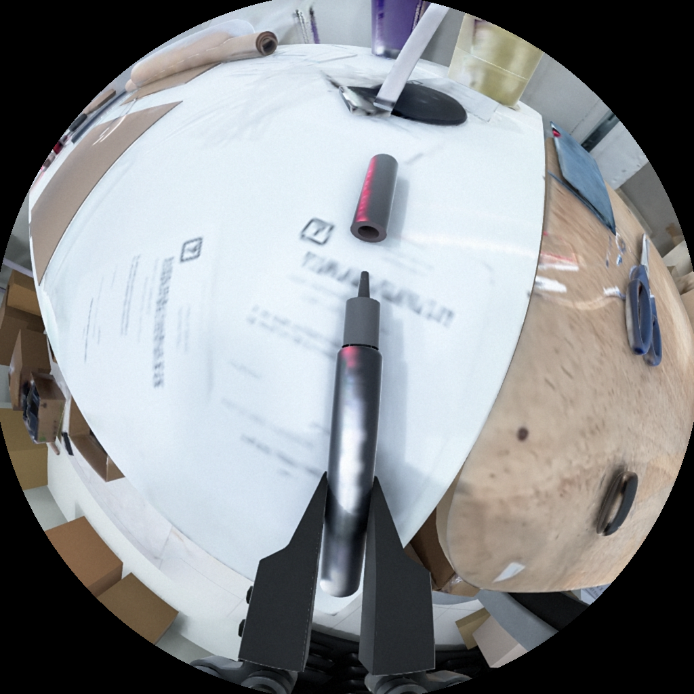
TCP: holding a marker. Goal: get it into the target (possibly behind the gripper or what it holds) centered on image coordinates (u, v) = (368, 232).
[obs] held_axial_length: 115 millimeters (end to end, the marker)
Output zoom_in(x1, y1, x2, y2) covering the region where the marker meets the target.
zoom_in(290, 220, 470, 400)
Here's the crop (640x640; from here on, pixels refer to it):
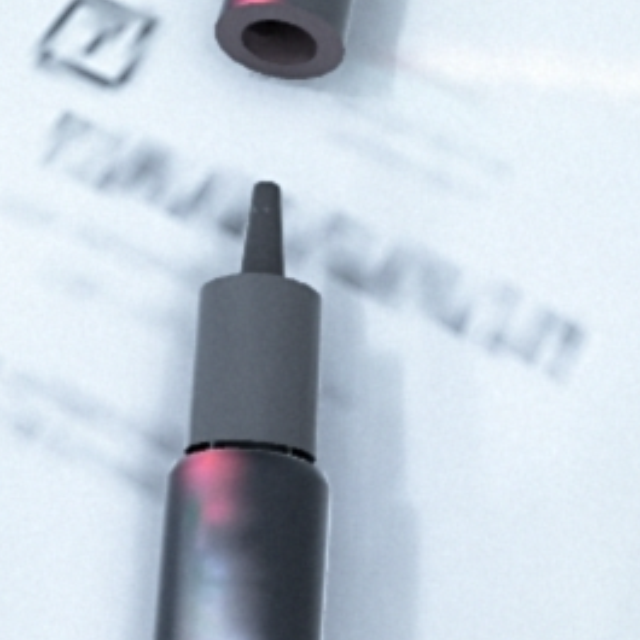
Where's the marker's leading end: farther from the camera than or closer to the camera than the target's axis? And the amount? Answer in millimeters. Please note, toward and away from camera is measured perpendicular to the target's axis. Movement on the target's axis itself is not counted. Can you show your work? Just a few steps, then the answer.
Leading end at (267, 186), target at (279, 42)
Gap along the axis ≈ 22.1 mm
Pushed straight in, it lands at (304, 13)
Its miss has a component of 34.5 px closer to the camera
Scale that way ≈ 5.06 px/mm
Offset = 34.5 / 5.06 = 6.8 mm
Final answer: 6.8 mm closer
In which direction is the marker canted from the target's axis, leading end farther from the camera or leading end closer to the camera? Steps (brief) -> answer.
If it were straight, the marker would be seen about 64° from end-on
It's seen about 59° from end-on
Its rear end leans 64 - 59 = 5° closer to the camera, so its leading end points farther from the camera
Final answer: farther
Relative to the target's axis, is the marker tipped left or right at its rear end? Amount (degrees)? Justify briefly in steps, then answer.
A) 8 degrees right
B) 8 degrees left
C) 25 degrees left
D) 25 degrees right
Leading end at (267, 186)
30 mm back along its center line: (248, 485)
If it were straight, that would be at (201, 483)
The difference has a component of 44.7 px right
At about 11.23 px/mm, that's 44.7 / 11.23 = 4.0 mm
Its rear end leans asin(4.0 / 30) = 8° that way, so its leading end points left
Final answer: A
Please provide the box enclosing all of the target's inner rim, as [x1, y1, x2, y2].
[240, 19, 317, 65]
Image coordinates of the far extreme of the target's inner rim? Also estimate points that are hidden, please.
(274, 63)
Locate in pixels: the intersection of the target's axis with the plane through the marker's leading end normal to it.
(241, 208)
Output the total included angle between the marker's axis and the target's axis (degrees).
10
